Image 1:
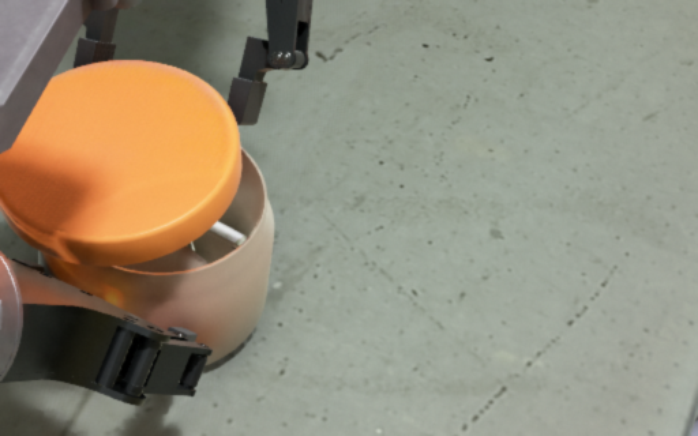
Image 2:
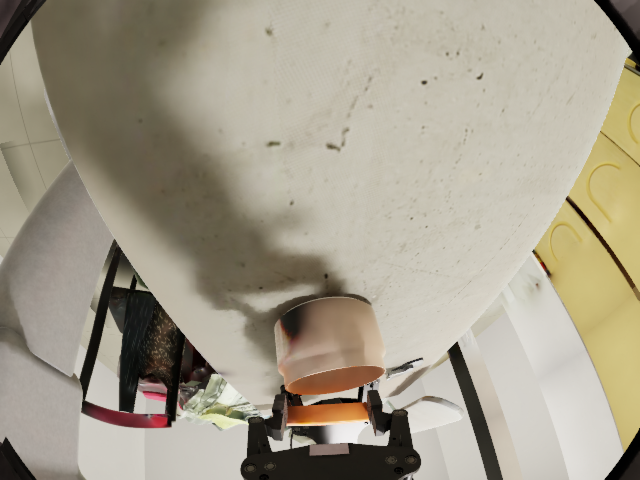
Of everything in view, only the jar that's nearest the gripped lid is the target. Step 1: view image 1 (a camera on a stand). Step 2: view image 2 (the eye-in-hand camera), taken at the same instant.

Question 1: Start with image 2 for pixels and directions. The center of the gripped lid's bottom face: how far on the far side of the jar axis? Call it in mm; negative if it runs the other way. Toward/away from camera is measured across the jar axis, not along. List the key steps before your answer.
Image 2: leading end at (327, 408), jar at (336, 382)
Image 1: leading end at (119, 169), jar at (158, 192)
Let g be the gap along the axis, d the offset away from image 2's camera, and s the offset to the right in image 2
s ≈ -11.1 mm
In image 2 it looks 21.0 mm out along the axis: 0.97 g + 0.24 d + 0.01 s = 21.0
In image 1 it looks 7.9 mm out along the axis: 0.68 g - 0.68 d - 0.27 s = 7.9
Solving: g = 18.9 mm, d = 11.7 mm
Answer: 11.7
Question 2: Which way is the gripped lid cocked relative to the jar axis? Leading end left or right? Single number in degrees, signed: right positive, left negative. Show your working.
Leading end at (327, 408)
10 mm back along its center line: (327, 419)
If it were straight, that would be at (329, 419)
The difference has a component of 1.4 px left
At about 1.23 px/mm, that's 1.4 / 1.23 = 1.1 mm
Its rear end leans asin(1.1 / 10) = 6° that way, so its leading end points right
Answer: 6
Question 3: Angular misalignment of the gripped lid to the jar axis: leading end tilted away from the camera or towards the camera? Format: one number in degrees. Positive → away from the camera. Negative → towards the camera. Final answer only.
-5
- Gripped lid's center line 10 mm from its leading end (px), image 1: (115, 151)
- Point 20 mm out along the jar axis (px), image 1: (159, 156)
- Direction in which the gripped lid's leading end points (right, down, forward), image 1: [0.01, 0.64, 0.77]
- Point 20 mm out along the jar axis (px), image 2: (340, 405)
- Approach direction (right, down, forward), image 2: [-0.15, -0.72, 0.67]
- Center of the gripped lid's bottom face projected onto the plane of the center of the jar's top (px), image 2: (323, 387)
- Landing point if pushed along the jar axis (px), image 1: (118, 204)
